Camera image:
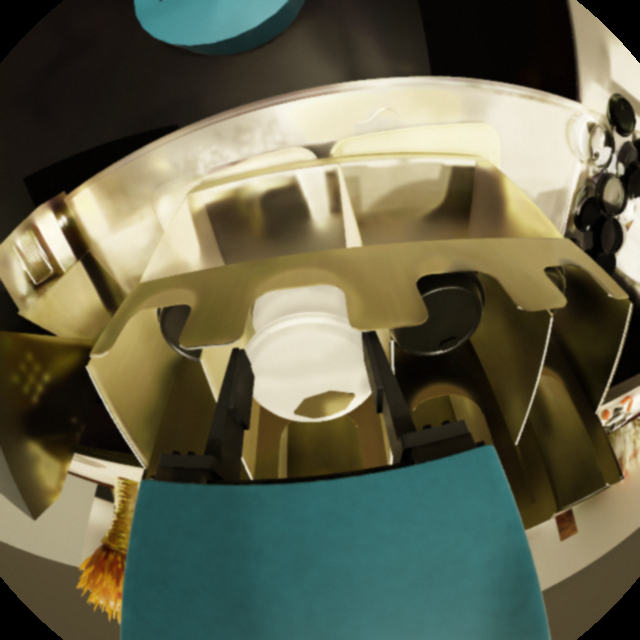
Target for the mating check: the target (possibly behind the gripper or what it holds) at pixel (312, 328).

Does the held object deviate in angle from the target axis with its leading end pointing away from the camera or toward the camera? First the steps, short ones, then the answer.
Leading end at (311, 371)
10 mm back along its center line: (311, 382)
If it were straight, that would be at (311, 384)
The difference has a component of 1.7 px toward the camera
At about 0.9 px/mm, that's 1.7 / 0.9 = 1.9 mm
Its back end leans asin(1.9 / 10) = 11° that way, so its leading end points away from the camera
=> Away
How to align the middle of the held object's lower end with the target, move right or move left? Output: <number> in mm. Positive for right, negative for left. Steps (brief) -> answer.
Leading end at (311, 371), target at (312, 328)
Gap along the axis ≈ 41.6 mm
Pushed straight on, it lands at (311, 328)
Its miss has a component of 0.4 px left
Scale that way ≈ 1.32 px/mm
Offset = 0.4 / 1.32 = 0.3 mm
=> 0.3
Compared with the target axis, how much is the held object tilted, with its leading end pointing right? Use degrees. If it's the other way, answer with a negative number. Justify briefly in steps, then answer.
Leading end at (311, 371)
10 mm back along its center line: (311, 382)
If it were straight, that would be at (311, 384)
The difference has a component of 0.5 px right
At about 1.58 px/mm, that's 0.5 / 1.58 = 0.3 mm
Its back end leans asin(0.3 / 10) = 2° that way, so its leading end points left
=> -2
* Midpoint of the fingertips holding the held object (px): (305, 353)
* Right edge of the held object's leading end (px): (378, 370)
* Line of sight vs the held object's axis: 42 deg
